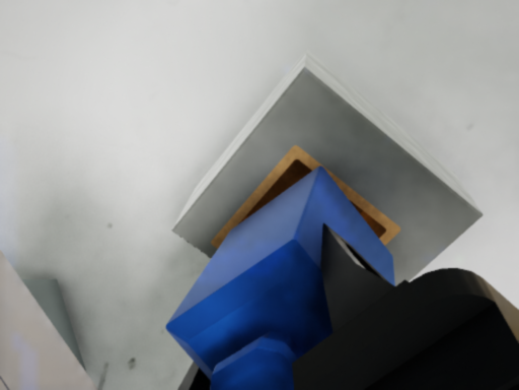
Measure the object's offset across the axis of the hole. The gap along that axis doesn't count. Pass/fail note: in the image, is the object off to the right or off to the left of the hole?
Off to the right

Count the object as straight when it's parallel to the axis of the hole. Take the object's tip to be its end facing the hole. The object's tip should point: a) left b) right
a

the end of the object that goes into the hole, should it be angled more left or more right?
left

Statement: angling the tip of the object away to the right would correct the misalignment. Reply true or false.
false

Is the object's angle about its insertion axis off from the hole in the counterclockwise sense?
No.

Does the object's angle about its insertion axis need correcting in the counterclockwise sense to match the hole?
Yes.

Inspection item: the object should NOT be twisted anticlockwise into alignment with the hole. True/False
False

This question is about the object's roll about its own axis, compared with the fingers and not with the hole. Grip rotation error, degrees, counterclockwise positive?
-7°

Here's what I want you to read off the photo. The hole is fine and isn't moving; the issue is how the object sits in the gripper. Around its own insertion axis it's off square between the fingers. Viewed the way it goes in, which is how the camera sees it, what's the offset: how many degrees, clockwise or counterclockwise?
7 degrees clockwise

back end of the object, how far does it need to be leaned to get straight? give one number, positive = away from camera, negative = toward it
+5°

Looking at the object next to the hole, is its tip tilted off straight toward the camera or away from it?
Its tip is tilted off away from the camera.
